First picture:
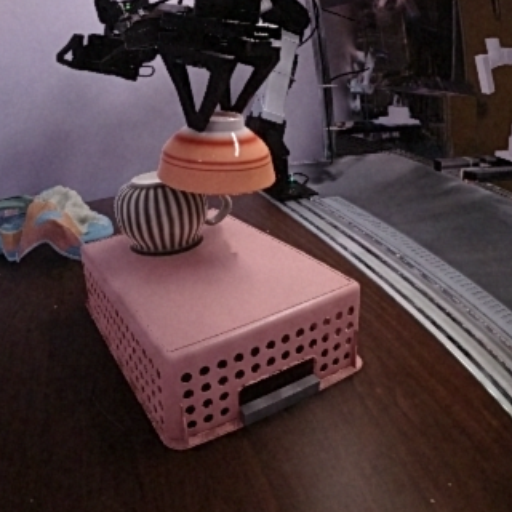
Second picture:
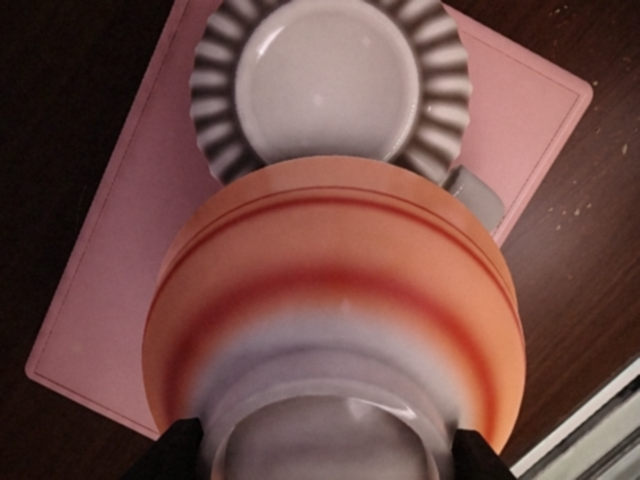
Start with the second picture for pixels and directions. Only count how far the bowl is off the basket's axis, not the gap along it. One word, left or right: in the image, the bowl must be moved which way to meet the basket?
left
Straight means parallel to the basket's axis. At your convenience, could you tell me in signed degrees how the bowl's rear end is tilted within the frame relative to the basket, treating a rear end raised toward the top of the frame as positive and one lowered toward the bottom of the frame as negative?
-8°
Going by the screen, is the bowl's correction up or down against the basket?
The correction is up on the screen.
